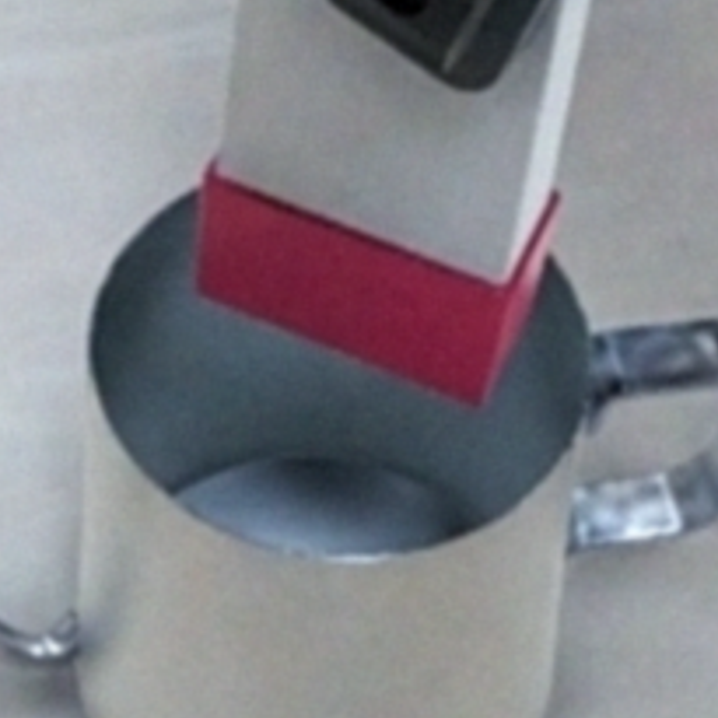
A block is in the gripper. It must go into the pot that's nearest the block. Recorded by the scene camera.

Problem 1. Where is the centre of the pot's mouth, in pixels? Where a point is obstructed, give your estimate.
[339, 343]
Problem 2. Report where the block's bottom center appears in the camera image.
[362, 300]
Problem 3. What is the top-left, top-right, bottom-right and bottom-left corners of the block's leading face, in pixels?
[252, 197], [531, 306], [480, 411], [192, 294]
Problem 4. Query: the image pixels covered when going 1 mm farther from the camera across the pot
6.3
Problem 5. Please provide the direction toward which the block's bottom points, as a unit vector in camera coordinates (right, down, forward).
[-0.03, 0.60, 0.80]
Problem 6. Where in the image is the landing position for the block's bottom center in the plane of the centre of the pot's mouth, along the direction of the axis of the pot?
[359, 326]
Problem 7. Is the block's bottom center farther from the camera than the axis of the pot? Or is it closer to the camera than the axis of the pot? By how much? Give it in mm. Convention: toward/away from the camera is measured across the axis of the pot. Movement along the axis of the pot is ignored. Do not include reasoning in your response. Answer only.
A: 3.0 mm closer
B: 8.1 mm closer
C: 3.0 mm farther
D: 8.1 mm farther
C
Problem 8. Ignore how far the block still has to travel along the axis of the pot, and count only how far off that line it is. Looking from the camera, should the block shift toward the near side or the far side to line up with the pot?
Near side
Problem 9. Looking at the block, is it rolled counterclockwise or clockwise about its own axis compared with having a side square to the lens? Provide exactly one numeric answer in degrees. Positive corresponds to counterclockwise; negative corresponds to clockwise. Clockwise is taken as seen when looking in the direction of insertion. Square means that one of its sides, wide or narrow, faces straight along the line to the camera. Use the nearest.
-16
